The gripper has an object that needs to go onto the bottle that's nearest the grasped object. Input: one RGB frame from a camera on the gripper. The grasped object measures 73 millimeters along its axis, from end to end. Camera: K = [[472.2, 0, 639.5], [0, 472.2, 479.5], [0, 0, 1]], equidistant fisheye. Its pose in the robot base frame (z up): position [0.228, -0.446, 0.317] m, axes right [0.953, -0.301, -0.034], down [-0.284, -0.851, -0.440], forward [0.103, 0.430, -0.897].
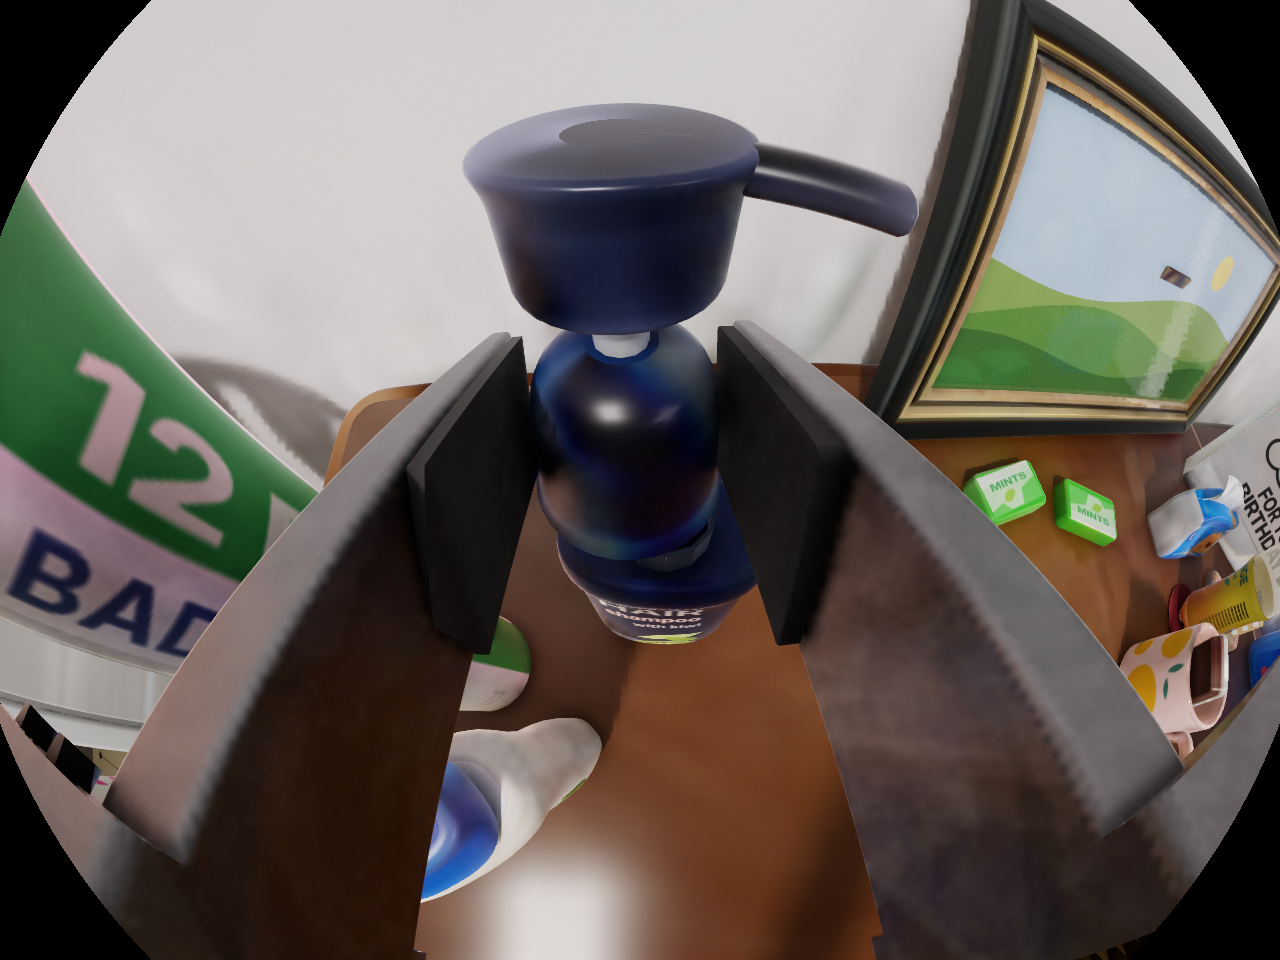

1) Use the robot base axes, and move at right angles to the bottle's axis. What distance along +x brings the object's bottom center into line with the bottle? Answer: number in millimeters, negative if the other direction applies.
11.0
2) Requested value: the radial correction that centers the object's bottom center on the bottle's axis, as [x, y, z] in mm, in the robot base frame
[11.0, 5.0, 0.0]
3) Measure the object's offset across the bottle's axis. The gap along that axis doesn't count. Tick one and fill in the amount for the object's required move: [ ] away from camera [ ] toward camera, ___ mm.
Away from camera, 7.8 mm
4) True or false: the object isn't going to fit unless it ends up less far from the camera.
False
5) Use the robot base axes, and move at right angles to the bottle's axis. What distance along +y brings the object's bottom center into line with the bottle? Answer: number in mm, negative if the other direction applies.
5.0
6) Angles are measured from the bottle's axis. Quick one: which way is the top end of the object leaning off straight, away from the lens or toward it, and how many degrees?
Away from the lens, 5°
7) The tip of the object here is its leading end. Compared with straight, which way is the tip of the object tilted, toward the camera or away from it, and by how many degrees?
Toward the camera, 5°
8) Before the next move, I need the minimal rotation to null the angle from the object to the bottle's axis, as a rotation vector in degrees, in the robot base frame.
[5, -3, 0]
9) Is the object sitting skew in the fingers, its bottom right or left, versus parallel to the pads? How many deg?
0 degrees
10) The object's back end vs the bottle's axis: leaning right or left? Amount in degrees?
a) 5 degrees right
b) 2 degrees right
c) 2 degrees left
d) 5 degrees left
b
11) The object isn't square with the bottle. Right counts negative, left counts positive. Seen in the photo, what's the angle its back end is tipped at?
-2°
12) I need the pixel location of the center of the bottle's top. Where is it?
(665, 506)
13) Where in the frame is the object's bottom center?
(628, 473)
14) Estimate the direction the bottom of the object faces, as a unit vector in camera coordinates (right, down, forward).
[0.01, 0.52, 0.85]
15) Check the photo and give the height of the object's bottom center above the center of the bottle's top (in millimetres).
38.4
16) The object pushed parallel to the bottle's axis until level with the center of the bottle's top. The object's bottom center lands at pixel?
(635, 531)
